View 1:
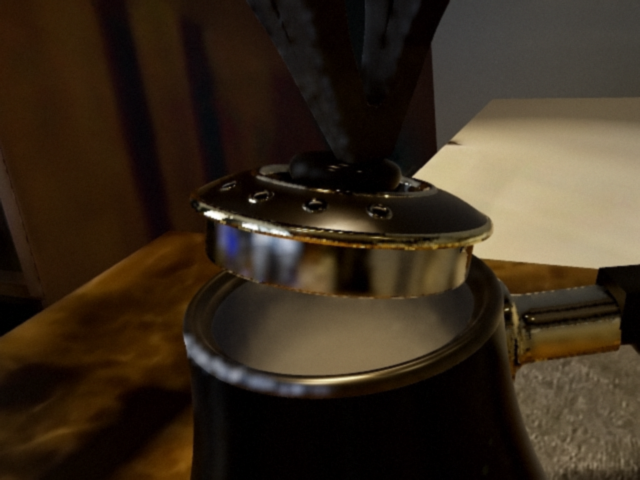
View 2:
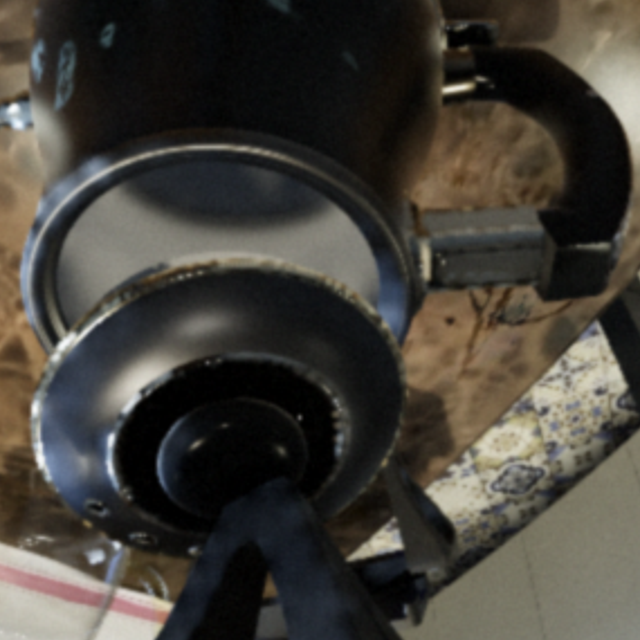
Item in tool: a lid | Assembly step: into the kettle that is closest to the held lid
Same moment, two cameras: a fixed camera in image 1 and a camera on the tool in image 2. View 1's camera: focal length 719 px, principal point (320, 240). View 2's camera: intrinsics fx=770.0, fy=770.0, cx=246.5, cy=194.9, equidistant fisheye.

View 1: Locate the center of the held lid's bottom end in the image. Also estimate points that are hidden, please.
(336, 259)
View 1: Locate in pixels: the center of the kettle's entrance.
(339, 291)
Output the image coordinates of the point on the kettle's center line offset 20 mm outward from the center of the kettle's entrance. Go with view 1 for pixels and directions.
(332, 227)
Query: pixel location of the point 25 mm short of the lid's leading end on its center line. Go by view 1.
(345, 167)
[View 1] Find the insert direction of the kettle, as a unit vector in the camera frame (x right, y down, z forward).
[0.12, 0.92, 0.39]
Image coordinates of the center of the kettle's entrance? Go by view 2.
(215, 315)
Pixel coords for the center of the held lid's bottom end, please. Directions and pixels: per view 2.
(215, 390)
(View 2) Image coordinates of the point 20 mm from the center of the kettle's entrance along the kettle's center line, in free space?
(210, 379)
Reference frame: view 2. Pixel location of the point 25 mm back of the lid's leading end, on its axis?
(234, 464)
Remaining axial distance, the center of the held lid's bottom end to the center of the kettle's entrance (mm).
14.4 mm
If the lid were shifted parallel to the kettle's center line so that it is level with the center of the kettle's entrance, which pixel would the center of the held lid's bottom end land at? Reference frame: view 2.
(218, 345)
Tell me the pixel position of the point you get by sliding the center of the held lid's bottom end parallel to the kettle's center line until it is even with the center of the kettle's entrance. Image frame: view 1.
(341, 306)
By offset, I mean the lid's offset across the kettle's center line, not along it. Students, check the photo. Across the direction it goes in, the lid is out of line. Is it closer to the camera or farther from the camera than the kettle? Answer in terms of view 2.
Farther
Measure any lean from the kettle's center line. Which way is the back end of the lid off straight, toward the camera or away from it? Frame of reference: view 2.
Toward the camera, by 12°.
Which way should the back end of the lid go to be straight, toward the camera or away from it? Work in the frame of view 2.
Away from the camera, by 12°.
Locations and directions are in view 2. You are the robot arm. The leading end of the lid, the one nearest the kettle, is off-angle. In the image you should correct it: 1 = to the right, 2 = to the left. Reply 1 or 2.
1
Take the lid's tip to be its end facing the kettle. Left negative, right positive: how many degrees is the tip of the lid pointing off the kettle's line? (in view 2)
-11°
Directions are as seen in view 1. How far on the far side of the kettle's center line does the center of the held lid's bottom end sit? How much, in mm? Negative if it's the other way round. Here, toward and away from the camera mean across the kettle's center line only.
-9.6
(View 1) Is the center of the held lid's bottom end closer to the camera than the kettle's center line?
Yes
